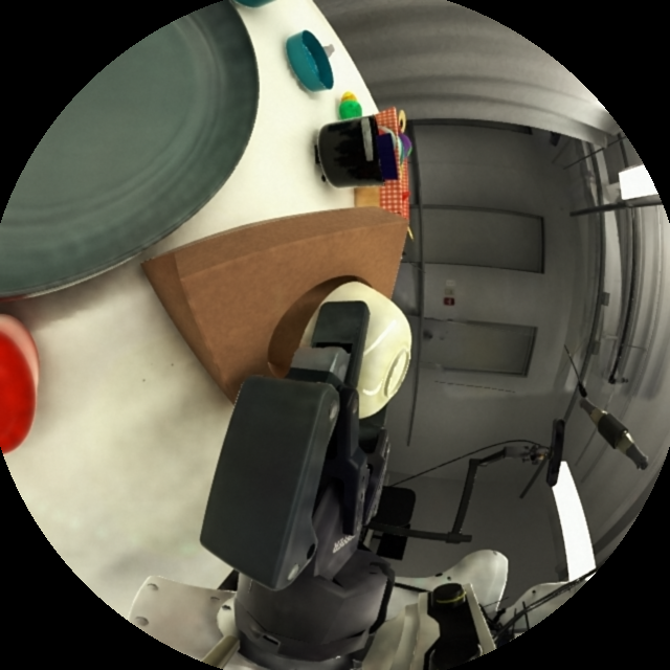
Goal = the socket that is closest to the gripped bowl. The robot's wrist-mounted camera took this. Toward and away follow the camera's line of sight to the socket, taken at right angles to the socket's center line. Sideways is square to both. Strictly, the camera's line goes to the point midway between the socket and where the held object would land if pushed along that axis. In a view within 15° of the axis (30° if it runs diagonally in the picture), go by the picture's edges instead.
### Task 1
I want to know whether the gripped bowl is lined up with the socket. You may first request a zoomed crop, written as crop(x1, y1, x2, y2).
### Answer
crop(230, 240, 440, 450)
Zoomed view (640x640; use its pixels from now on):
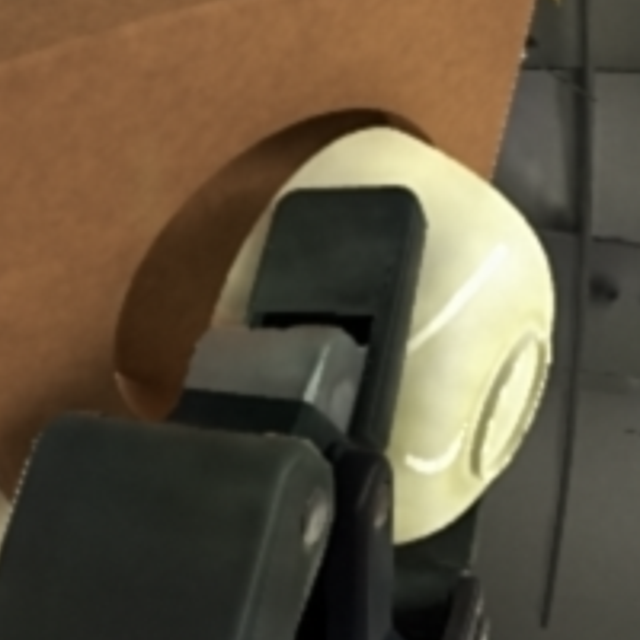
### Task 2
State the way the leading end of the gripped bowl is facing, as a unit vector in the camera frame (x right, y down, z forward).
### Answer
[-0.80, -0.32, 0.51]
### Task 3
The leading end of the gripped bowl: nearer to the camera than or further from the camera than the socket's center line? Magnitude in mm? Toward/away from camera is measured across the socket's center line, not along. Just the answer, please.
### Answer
0 mm
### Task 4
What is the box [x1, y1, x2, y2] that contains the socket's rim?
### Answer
[115, 108, 444, 435]
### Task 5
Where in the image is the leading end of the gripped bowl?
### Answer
(341, 334)
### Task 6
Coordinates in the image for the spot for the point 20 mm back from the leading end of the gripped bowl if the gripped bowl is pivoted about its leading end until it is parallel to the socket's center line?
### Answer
(408, 402)
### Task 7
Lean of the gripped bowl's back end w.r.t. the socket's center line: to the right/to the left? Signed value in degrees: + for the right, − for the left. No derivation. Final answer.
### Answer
20
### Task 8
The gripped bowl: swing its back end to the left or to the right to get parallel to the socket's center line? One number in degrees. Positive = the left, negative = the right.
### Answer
20
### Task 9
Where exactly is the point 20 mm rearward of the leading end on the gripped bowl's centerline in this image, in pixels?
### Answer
(430, 371)
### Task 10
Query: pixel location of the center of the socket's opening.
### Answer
(297, 291)
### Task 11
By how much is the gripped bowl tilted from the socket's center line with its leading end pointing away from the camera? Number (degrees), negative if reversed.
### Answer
1
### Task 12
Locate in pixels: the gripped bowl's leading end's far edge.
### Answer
(400, 393)
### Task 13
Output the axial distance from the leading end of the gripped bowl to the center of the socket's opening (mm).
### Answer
15
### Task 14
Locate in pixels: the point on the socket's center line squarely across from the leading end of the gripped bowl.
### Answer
(340, 336)
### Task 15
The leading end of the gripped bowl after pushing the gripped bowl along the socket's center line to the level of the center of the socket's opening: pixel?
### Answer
(298, 289)
